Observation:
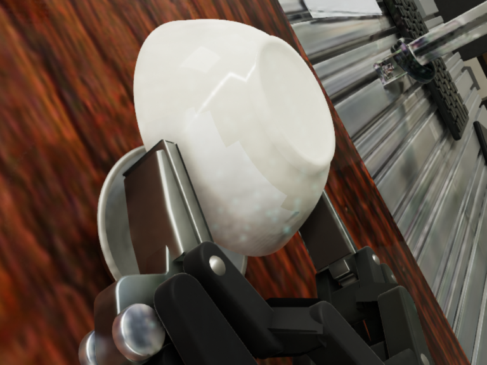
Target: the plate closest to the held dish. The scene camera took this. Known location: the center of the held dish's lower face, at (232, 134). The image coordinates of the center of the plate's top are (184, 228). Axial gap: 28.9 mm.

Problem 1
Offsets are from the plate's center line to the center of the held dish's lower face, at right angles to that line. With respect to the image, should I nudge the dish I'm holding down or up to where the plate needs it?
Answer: down

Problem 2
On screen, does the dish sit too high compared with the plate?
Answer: Yes

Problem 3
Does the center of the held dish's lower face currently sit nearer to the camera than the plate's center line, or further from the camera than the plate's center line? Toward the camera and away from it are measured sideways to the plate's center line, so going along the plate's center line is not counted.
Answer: Further

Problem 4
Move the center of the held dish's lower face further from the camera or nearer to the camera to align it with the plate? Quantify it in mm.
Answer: 20 mm nearer

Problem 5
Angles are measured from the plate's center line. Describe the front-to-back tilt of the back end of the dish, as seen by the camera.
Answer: Leaning away from the camera

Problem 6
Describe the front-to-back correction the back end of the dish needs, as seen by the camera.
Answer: Leaning toward the camera
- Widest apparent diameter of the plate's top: 188 px
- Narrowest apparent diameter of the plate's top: 142 px
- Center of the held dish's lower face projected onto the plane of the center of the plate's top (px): (188, 160)
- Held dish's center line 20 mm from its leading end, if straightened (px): (269, 113)
